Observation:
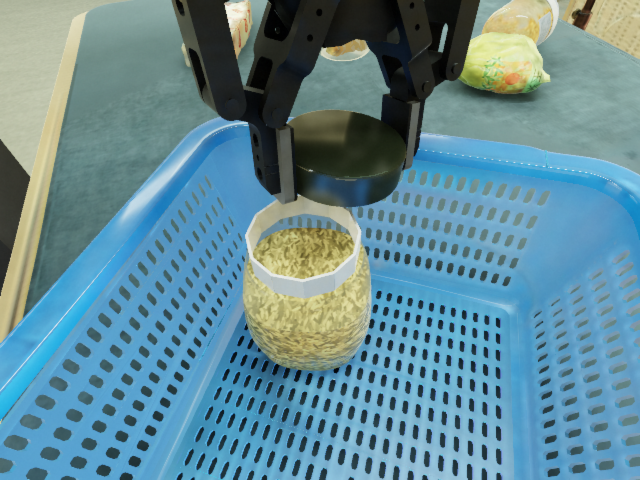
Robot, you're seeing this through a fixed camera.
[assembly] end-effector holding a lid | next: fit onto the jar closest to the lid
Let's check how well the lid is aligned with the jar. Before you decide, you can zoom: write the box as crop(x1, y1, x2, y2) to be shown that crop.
crop(200, 50, 520, 370)
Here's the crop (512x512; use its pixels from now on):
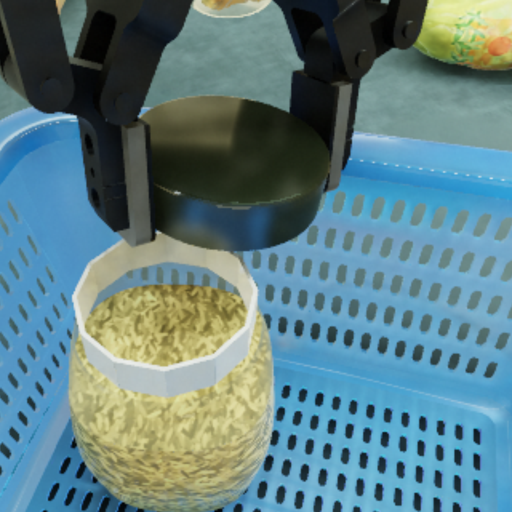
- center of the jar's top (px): [164, 293]
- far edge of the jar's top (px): [165, 229]
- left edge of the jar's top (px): [72, 296]
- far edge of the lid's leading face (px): [216, 139]
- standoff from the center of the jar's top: 1.1 cm
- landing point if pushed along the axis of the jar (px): [222, 215]
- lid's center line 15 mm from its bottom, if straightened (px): [222, 152]
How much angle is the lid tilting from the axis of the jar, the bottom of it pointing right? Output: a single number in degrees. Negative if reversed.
-6.5
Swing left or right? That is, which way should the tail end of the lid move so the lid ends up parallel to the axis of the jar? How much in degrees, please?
left, 6.5 degrees
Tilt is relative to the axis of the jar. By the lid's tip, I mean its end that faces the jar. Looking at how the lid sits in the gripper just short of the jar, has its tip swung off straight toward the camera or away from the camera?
Its tip has swung 4.1° toward the camera.
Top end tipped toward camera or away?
away
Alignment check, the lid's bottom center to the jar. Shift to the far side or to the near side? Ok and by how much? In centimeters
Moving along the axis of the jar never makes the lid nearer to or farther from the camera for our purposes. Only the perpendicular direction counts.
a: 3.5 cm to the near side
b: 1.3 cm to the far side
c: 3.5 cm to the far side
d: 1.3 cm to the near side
a
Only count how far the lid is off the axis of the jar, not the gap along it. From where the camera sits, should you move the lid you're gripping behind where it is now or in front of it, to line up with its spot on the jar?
In front
